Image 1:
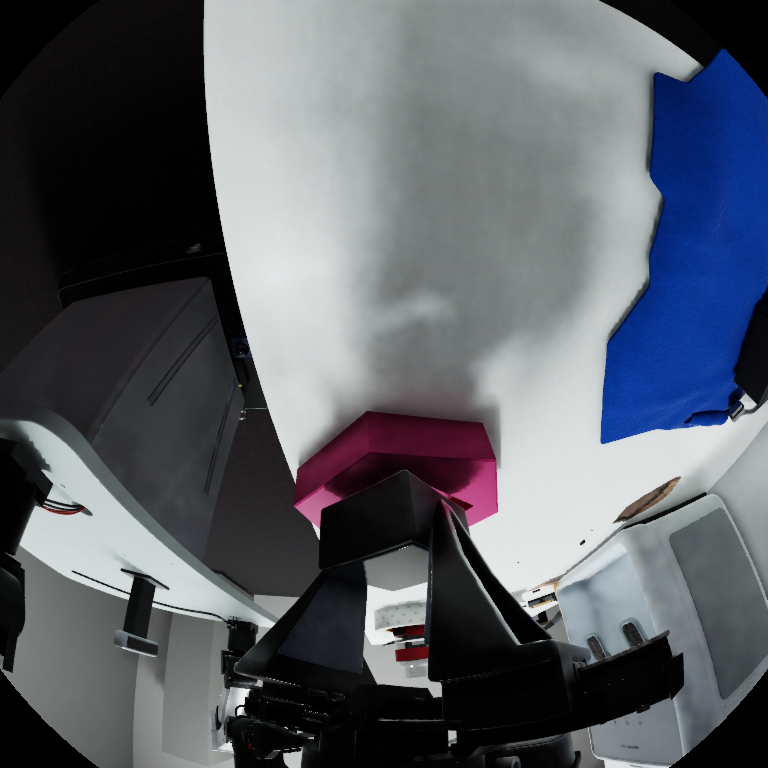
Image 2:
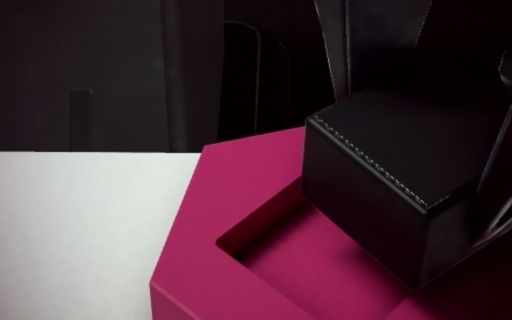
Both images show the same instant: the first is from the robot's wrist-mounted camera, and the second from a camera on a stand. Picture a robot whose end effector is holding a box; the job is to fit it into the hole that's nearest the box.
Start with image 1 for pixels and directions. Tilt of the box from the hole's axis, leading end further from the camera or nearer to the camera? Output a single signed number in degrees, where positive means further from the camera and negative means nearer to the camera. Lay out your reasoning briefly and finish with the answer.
Leading end at [395, 510]
30 mm back along its center line: [400, 570]
If it were straight, that would be at [401, 571]
The difference has a component of 0.4 px nearer to the camera
At about 0.67 px/mm, that's 0.4 / 0.67 = 0.6 mm
Its back end leans asin(0.6 / 30) = 1° that way, so its leading end points further from the camera
=> 1
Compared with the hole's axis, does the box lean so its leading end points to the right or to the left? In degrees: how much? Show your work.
Leading end at [395, 510]
30 mm back along its center line: [400, 570]
If it were straight, that would be at [401, 571]
The difference has a component of 1.1 px to the left
At about 2.42 px/mm, that's 1.1 / 2.42 = 0.5 mm
Its back end leans asin(0.5 / 30) = 1° that way, so its leading end points to the right
=> Right, 1°
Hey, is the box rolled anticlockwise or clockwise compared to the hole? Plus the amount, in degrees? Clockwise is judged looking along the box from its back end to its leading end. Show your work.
Across its leading end, its midline runs from [356, 526] to [439, 490]
Matched to the hole, that would run from [361, 527] to [434, 487]
So it's rolled about 8° clockwise
=> Clockwise, 8°
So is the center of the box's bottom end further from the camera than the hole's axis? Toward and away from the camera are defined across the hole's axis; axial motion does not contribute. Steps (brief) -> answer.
Image 1: leading end at [395, 510], hole at [404, 513]
Image 2: leading end at [416, 204], hole at [344, 239]
Let g be the gap along the axis, d the offset away from image 1's camera, and s the offset to the right in image 1
s ≈ -4.5 mm
In image 1 it looks -2.3 mm out along the axis: 0.89 g + 0.45 d + 0.01 s = -2.3
In image 2 it looks 19.8 mm across the axis (right is positive): -0.98 d + 0.21 s = 19.8
Solving: g = 8.2 mm, d = -21.2 mm
=> No
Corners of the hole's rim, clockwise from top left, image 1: [332, 518], [404, 474], [474, 505], [404, 540]
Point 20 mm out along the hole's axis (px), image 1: [409, 548]
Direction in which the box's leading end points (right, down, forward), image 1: [-0.06, -0.63, 0.77]
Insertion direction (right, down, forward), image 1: [-0.07, -0.65, 0.76]
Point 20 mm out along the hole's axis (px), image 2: [348, 190]
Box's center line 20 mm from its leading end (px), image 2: [425, 153]
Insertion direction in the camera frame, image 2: [-0.01, 0.72, 0.69]
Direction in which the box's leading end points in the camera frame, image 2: [-0.03, 0.73, 0.68]
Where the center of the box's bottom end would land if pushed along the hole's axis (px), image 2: [413, 223]
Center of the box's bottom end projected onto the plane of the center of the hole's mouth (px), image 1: [393, 495]
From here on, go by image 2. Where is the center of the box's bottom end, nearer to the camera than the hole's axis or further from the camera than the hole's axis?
Further
